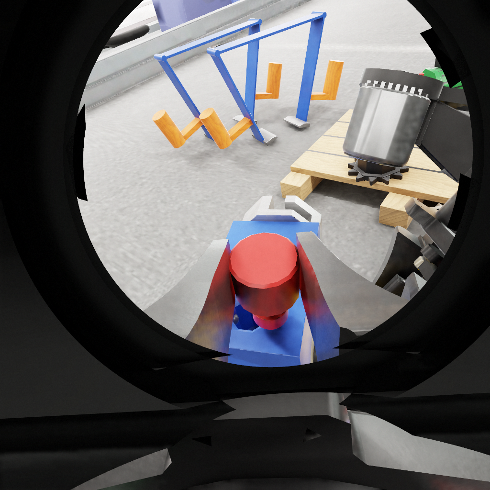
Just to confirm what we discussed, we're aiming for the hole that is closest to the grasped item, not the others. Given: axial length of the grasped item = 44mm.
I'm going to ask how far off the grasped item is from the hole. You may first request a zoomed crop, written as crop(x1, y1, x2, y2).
crop(210, 240, 390, 420)
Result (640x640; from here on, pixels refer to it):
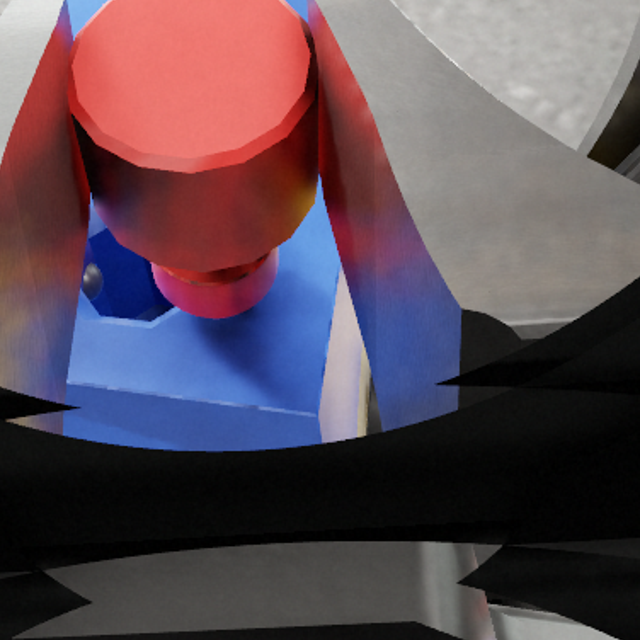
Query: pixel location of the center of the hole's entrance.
(138, 254)
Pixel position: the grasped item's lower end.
(216, 276)
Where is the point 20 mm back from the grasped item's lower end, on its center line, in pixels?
(206, 190)
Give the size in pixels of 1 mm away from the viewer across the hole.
5.9
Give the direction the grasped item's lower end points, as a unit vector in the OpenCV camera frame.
[0.12, 0.66, 0.74]
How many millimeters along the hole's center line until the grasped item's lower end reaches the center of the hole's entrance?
2.1 mm
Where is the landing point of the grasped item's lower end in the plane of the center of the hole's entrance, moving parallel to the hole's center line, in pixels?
(219, 286)
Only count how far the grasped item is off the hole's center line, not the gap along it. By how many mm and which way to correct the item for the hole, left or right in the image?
9.3 mm left
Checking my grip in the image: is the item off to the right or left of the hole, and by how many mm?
Right, 9.3 mm
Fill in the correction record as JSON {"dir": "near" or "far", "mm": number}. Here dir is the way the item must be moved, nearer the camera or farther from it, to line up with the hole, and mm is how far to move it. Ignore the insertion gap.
{"dir": "far", "mm": 8.3}
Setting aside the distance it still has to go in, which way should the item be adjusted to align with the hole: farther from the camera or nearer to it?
Farther
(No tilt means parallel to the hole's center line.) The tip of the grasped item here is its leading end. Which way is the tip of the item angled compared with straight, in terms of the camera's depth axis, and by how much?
Away from the camera, 7°
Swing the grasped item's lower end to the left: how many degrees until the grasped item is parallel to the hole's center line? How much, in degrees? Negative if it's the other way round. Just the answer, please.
-3
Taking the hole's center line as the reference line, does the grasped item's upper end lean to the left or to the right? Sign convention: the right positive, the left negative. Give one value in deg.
3
